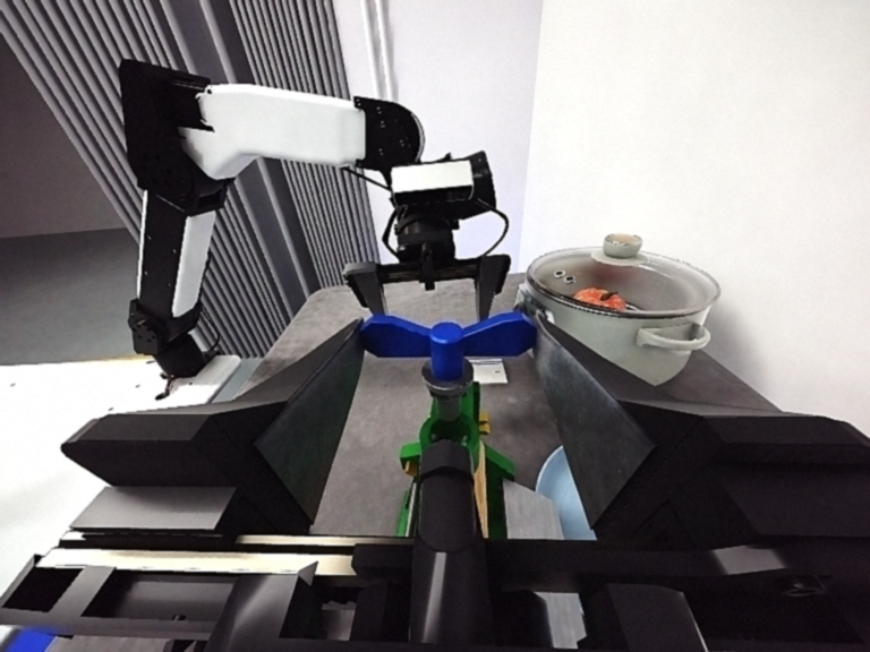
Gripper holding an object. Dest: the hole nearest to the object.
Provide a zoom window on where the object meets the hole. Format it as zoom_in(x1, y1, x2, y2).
zoom_in(380, 350, 520, 490)
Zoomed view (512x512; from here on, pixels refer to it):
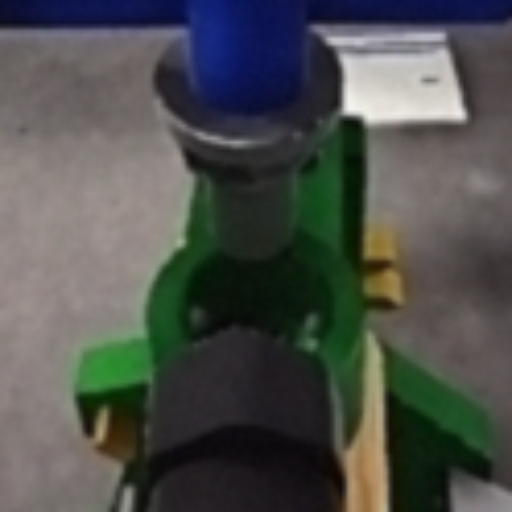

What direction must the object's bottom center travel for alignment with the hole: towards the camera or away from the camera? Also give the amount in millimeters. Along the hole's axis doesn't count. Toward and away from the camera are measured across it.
towards, 10.0 mm

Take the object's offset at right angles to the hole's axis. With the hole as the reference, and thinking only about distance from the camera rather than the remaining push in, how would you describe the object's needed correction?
Closer to the camera
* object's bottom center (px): [252, 232]
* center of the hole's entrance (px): [254, 305]
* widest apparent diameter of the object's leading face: 84 px
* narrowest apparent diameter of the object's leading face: 68 px
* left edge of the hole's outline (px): [180, 309]
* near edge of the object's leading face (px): [254, 267]
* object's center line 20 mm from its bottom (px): [250, 132]
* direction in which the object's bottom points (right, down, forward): [0.04, 0.83, 0.56]
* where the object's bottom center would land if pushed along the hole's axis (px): [253, 245]
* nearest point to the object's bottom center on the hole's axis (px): [253, 291]
